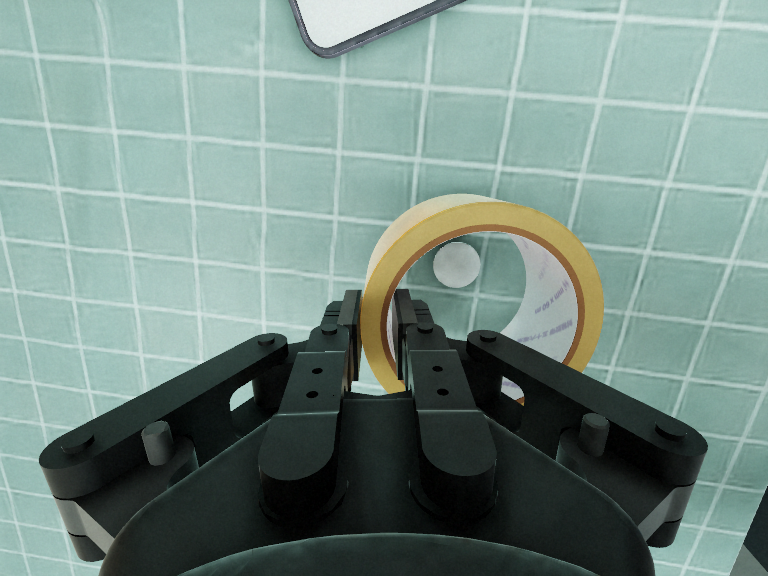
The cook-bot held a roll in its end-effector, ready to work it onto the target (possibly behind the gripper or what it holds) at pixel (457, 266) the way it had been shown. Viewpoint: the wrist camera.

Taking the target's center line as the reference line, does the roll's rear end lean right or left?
Right

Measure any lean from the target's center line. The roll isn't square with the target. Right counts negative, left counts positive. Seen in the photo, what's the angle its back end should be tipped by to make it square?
6°

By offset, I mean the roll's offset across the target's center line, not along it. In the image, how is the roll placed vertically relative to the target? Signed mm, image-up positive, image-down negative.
-2.6 mm

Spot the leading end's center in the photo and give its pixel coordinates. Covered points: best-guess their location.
(455, 286)

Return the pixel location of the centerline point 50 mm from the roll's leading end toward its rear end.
(479, 322)

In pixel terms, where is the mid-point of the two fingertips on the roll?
(377, 317)

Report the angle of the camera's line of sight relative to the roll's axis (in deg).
20 degrees

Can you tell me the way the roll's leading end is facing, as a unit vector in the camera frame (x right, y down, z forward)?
[0.00, -0.29, 0.96]

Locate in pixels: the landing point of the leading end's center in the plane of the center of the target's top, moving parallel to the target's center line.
(450, 270)

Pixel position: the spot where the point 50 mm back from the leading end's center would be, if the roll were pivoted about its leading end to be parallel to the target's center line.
(466, 321)

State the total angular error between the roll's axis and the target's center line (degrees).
6 degrees
